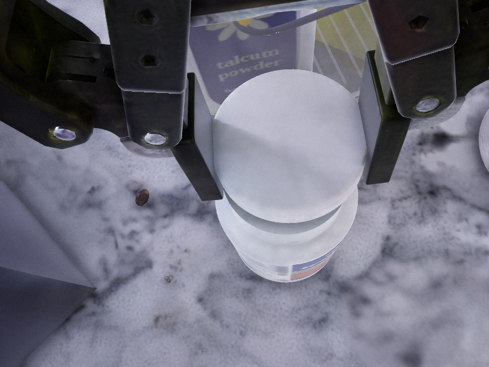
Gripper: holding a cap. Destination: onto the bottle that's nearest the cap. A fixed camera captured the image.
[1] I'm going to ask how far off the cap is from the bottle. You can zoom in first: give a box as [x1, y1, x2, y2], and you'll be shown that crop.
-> [170, 50, 440, 320]
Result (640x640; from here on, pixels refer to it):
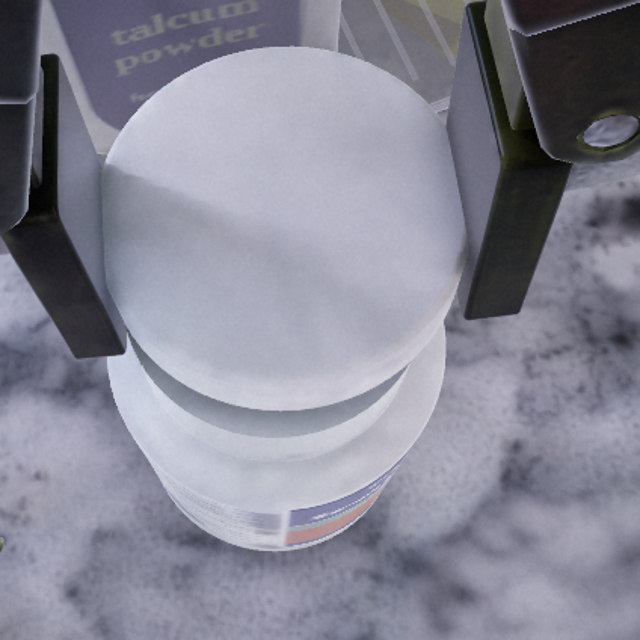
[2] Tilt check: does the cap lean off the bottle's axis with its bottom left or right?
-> Right
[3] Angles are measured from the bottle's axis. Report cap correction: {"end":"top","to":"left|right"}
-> {"end":"top","to":"right"}
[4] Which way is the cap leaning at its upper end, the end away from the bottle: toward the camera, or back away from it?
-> Back away from it
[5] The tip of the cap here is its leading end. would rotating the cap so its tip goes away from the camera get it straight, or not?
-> yes
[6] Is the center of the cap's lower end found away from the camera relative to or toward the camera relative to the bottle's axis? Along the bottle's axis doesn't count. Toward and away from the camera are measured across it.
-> Away
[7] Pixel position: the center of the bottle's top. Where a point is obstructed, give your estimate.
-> (273, 285)
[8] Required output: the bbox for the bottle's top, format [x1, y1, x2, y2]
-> [120, 145, 430, 438]
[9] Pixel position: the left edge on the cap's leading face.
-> (106, 243)
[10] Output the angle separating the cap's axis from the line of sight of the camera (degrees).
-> 25.4°
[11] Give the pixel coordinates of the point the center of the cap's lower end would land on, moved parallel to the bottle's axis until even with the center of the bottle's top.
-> (281, 247)
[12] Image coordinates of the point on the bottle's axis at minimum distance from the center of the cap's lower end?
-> (273, 280)
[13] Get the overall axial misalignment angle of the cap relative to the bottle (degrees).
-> 4.1°
